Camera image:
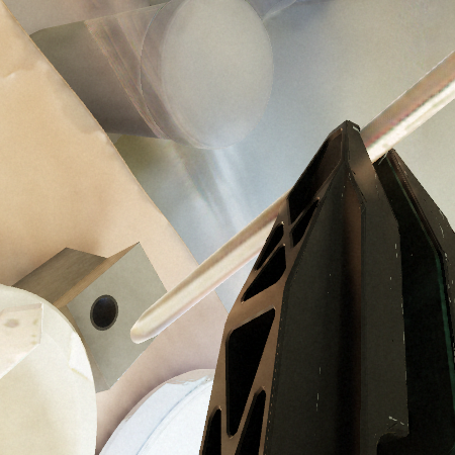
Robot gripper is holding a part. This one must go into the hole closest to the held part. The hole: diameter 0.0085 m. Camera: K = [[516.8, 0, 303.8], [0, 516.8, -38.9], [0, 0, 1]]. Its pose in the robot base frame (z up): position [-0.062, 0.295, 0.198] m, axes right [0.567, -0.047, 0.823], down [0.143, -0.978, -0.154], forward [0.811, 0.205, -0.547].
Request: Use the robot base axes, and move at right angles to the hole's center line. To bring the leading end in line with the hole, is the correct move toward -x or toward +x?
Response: +x
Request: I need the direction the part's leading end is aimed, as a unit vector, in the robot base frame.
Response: [0.08, -0.56, -0.83]
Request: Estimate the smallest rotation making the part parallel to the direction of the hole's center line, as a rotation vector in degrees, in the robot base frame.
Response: [11, 1, 1]
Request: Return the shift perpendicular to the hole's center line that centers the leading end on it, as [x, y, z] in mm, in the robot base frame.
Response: [8.8, 7.8, -2.6]
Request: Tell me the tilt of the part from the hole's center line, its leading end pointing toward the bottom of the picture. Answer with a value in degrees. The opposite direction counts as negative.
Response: 10.5
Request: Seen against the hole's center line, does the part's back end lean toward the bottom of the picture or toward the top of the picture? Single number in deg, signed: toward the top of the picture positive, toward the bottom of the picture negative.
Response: 10.5
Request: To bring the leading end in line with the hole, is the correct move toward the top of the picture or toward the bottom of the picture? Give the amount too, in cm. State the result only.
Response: 0.89 cm up
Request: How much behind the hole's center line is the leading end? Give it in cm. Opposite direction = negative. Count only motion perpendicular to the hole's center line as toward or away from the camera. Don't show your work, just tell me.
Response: -0.82
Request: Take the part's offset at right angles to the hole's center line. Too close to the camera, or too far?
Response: Too close.
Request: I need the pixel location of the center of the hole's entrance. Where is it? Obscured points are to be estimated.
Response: (104, 312)
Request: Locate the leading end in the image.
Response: (137, 333)
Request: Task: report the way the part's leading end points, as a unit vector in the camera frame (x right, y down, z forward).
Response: [-0.61, 0.68, 0.40]
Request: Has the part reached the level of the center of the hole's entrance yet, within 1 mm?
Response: No
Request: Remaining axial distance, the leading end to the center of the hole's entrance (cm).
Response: 3.19 cm
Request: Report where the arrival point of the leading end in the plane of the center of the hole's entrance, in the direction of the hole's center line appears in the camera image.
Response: (84, 352)
